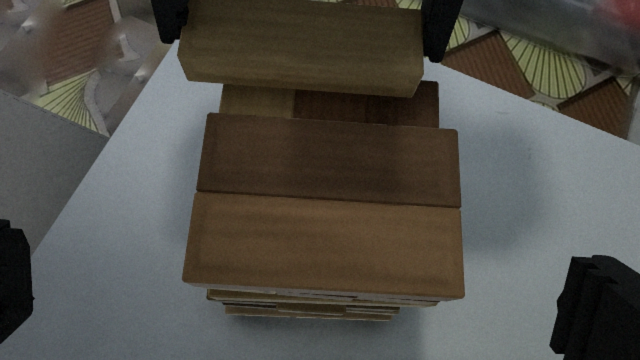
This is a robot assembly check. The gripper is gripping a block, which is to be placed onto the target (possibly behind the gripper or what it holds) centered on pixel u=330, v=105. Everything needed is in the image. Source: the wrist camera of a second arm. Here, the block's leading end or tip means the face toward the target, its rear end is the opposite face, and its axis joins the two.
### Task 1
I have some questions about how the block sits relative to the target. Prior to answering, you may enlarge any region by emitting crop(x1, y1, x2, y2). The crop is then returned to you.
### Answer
crop(140, 0, 460, 320)
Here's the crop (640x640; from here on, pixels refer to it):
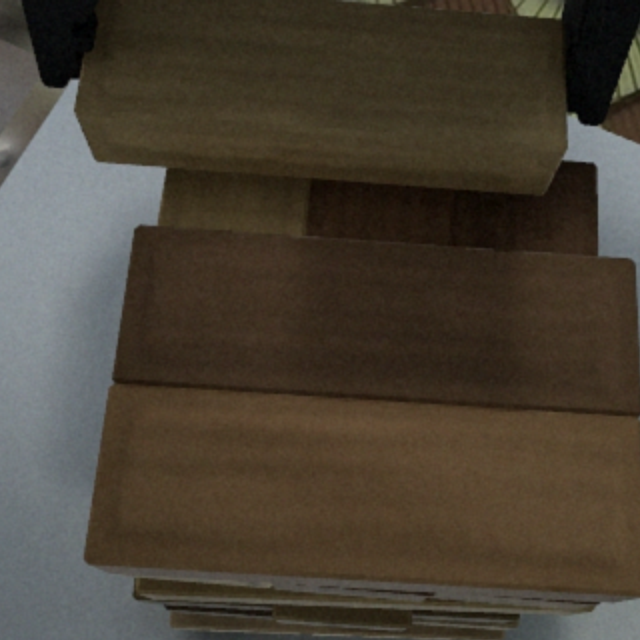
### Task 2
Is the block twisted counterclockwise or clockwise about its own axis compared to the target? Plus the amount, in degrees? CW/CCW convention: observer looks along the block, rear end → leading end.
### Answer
counterclockwise, 1 degree
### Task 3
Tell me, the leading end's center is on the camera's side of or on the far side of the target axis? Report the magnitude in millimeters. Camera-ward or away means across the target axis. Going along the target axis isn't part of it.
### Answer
far side, 13.7 mm
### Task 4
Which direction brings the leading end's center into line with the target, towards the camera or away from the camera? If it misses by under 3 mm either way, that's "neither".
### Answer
towards
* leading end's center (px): x=326, y=117
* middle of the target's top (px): x=381, y=211
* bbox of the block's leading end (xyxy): [94, 39, 544, 197]
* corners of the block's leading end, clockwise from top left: x=115, y=39, x=542, y=73, x=544, y=197, x=94, y=164
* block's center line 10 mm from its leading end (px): x=327, y=76
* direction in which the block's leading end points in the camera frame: [-0.06, 0.32, 0.95]
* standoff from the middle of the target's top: 2.7 mm
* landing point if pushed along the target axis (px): x=326, y=127
